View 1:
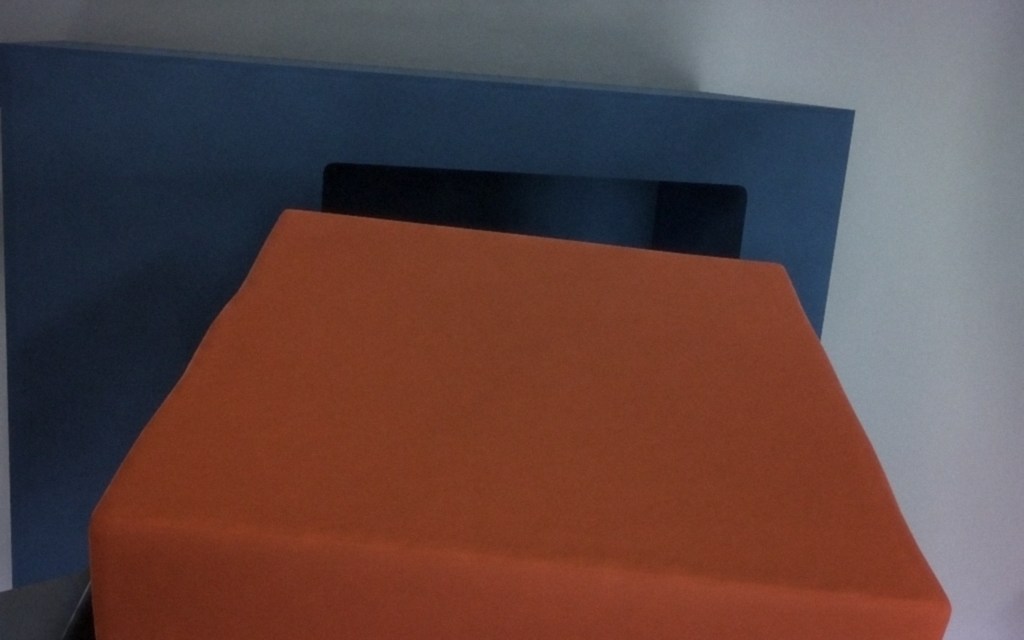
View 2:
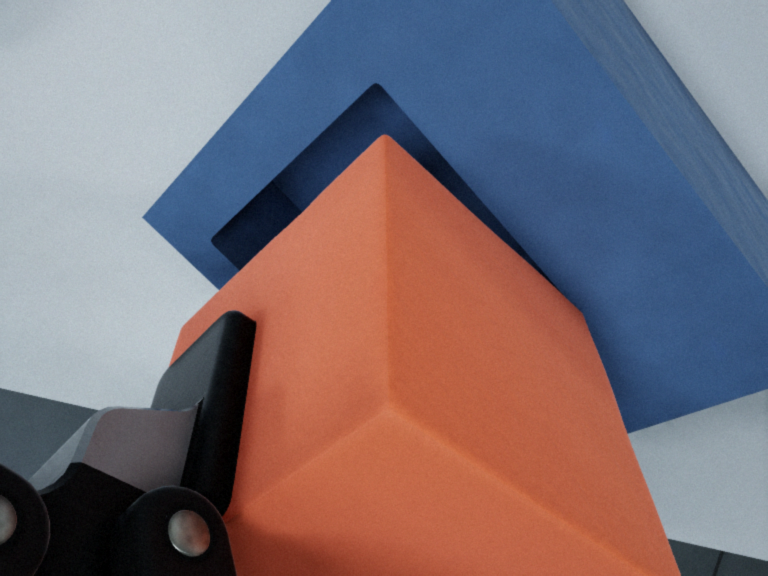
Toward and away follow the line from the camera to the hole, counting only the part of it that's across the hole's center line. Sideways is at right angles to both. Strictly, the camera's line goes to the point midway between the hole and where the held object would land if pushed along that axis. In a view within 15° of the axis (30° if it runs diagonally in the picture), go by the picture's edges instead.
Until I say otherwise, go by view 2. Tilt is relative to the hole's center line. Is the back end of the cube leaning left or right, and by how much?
Right, 18°

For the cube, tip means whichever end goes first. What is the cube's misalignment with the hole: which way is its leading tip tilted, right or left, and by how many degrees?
Left, 18 degrees

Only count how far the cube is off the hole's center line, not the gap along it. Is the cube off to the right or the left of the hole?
It's off to the right.

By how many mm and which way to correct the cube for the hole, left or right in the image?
6.9 mm left
